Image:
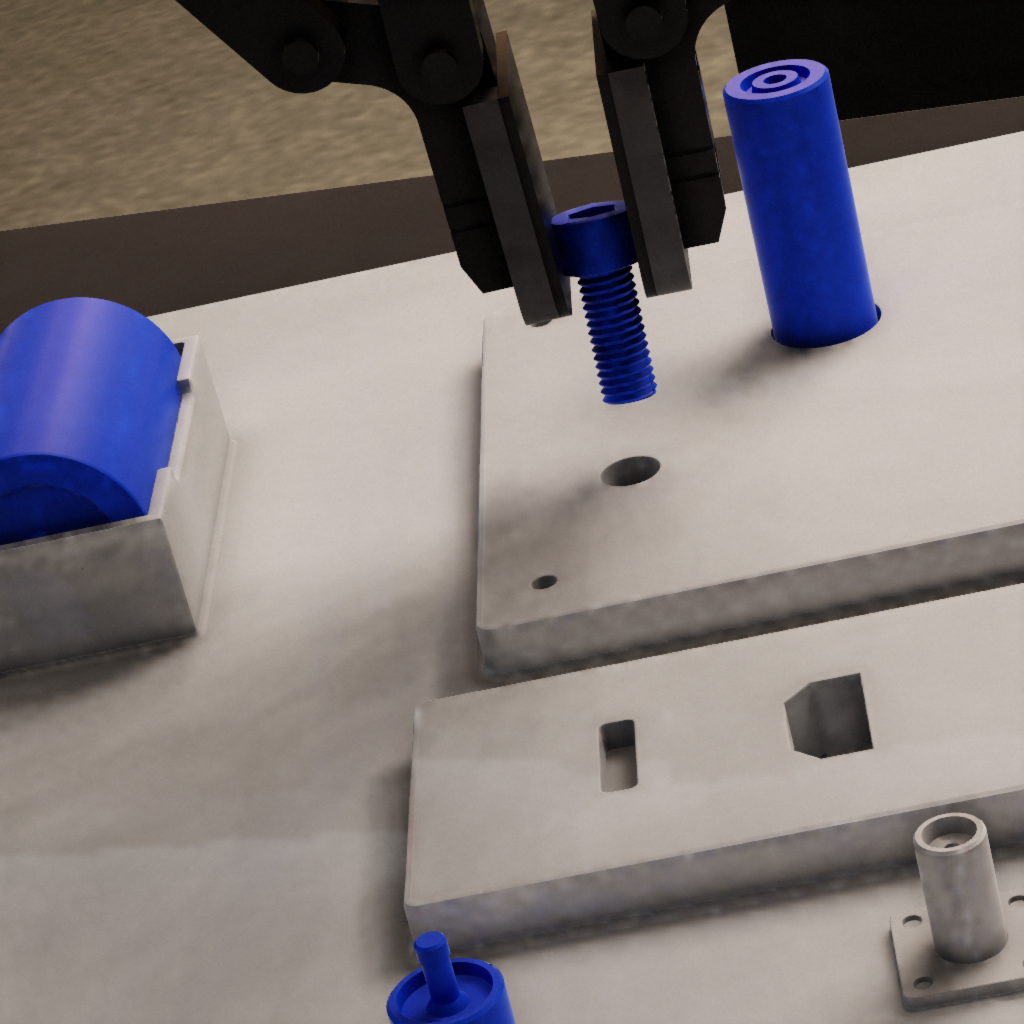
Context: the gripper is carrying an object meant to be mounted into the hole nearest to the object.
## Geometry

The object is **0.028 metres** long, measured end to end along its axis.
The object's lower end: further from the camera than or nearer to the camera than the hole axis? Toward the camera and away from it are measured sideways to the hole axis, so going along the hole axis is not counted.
further

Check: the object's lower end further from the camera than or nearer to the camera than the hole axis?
further

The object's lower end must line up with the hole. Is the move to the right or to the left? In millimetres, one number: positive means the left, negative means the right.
2.6

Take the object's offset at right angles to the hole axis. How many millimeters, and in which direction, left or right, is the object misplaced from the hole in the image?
2.6 mm, right

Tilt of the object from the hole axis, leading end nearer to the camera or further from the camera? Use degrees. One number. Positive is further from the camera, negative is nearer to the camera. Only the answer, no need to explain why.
-11

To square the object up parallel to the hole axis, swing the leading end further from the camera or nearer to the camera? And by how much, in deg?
11 deg further

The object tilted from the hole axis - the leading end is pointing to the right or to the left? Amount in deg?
1 deg left

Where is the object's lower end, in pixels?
(630, 396)

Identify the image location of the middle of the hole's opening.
(629, 470)

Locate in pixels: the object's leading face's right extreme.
(658, 390)

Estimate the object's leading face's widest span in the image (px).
57

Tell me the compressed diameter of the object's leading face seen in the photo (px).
14

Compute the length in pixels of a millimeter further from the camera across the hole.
3.0

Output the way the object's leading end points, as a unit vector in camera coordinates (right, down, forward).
[0.21, 0.94, 0.27]

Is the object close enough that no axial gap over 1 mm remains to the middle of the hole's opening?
no

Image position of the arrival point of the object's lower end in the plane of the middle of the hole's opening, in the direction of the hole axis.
(645, 459)
